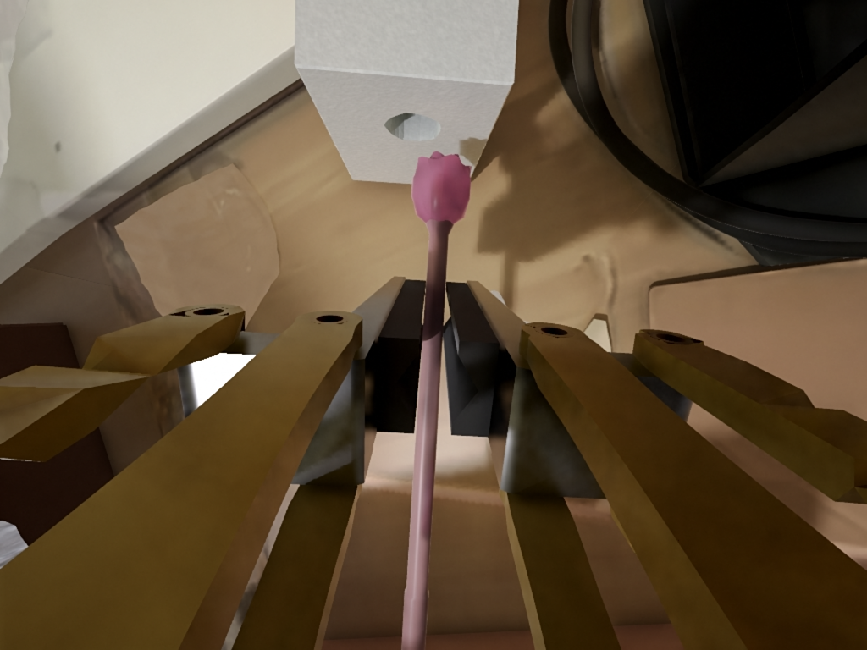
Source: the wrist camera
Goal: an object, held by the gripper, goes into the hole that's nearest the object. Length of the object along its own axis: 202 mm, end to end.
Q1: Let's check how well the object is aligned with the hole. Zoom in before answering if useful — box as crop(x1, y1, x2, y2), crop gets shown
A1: crop(220, 0, 660, 440)
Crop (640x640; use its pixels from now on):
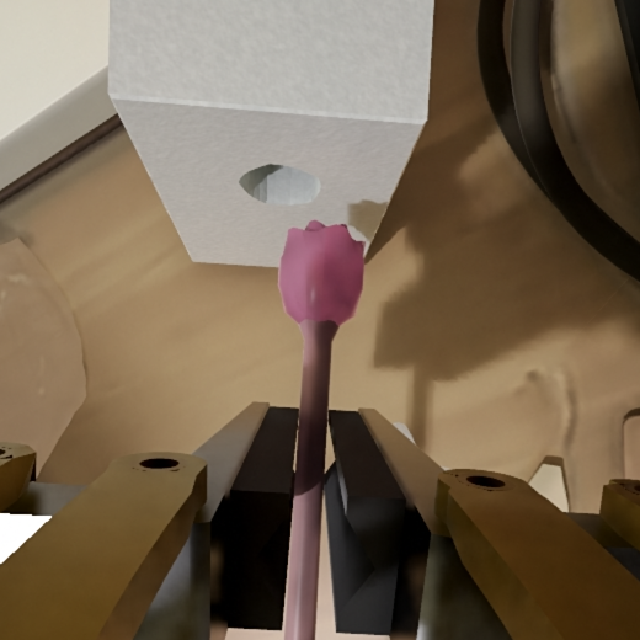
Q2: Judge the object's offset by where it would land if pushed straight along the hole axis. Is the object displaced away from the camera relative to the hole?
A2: No
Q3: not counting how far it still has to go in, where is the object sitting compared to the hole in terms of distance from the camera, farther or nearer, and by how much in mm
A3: nearer, 11.6 mm
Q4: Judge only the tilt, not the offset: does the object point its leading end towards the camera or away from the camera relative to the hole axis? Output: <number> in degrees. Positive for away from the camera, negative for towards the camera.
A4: 0
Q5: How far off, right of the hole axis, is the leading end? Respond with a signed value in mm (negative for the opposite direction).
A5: 11.4
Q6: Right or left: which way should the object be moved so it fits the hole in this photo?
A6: left
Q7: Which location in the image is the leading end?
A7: (324, 231)
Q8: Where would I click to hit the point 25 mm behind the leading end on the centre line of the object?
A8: (318, 337)
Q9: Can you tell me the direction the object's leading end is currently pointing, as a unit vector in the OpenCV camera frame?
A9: [0.06, -1.00, -0.06]
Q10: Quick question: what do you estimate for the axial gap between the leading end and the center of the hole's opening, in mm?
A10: 15.1
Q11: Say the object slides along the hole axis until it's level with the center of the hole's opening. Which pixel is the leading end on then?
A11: (327, 165)
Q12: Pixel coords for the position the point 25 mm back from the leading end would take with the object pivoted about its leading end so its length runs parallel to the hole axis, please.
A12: (319, 337)
